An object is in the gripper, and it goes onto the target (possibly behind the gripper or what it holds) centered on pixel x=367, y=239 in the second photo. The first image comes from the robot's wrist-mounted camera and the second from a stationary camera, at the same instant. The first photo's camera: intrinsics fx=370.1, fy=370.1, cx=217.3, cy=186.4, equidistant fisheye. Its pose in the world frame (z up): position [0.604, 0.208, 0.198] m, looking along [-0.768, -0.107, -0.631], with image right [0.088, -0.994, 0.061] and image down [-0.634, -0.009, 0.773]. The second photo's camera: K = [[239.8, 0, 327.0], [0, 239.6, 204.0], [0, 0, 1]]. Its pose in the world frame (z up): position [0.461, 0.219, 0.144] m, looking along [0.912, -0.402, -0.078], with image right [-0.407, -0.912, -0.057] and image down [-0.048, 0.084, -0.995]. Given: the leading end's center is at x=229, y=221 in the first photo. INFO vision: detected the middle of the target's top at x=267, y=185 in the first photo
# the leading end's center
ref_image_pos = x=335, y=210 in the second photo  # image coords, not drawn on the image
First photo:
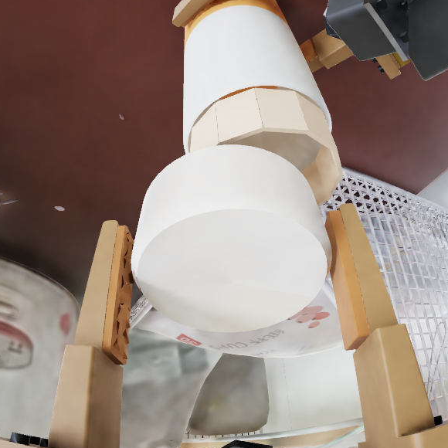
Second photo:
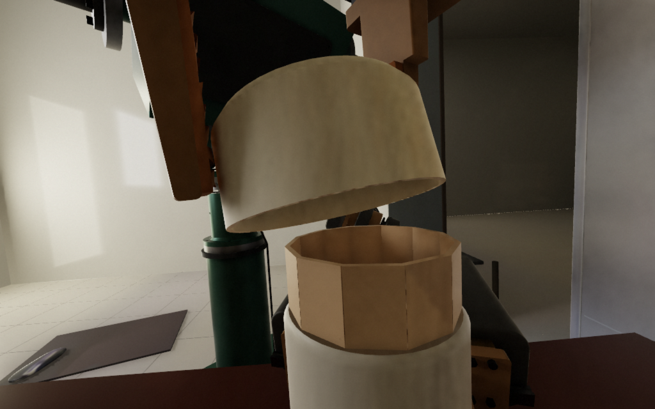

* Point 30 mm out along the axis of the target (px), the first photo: x=283, y=274
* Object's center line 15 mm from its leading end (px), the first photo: x=231, y=258
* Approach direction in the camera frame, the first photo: [-0.06, -0.77, 0.63]
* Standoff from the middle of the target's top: 10 mm
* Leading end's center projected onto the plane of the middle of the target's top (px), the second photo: x=337, y=249
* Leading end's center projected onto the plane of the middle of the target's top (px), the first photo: x=226, y=194
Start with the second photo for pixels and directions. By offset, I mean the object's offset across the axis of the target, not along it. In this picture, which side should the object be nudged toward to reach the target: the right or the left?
It should be nudged toward the right.
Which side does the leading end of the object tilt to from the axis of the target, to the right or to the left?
Right
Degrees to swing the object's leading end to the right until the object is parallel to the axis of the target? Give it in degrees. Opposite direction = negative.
-10
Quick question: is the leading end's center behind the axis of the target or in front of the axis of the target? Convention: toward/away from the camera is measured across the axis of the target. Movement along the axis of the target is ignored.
In front
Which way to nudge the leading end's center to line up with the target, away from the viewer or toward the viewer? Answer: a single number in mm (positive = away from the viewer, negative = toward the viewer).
10
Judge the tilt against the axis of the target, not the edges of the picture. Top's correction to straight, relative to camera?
11° toward the camera.
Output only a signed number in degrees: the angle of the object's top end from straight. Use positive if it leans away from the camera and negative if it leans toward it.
11
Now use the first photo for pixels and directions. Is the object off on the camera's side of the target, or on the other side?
the other side
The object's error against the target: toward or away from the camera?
Away
